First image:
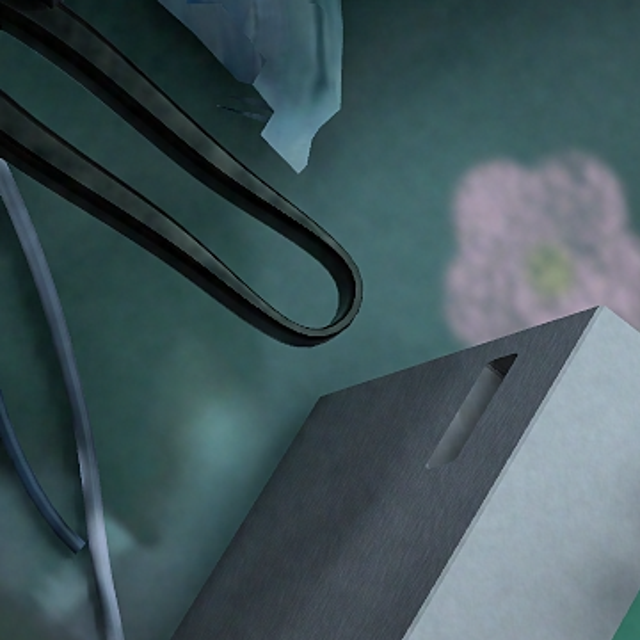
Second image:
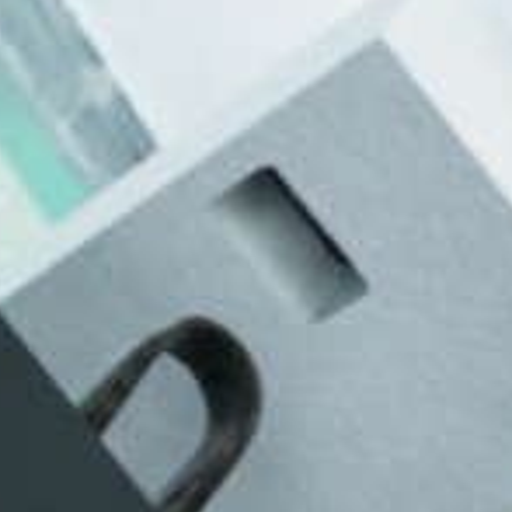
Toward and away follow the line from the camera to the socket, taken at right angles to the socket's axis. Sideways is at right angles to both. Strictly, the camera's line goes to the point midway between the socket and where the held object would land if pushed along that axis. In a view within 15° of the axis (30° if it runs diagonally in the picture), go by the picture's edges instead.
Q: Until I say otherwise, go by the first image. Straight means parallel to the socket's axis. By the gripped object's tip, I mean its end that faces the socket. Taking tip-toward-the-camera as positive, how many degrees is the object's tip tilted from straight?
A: 6 degrees

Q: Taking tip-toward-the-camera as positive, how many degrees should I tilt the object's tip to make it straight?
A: -6 degrees

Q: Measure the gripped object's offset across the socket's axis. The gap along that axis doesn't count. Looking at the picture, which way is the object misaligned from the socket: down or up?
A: Down

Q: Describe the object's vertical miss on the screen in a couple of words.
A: Too far down

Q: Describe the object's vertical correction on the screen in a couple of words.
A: Move it up
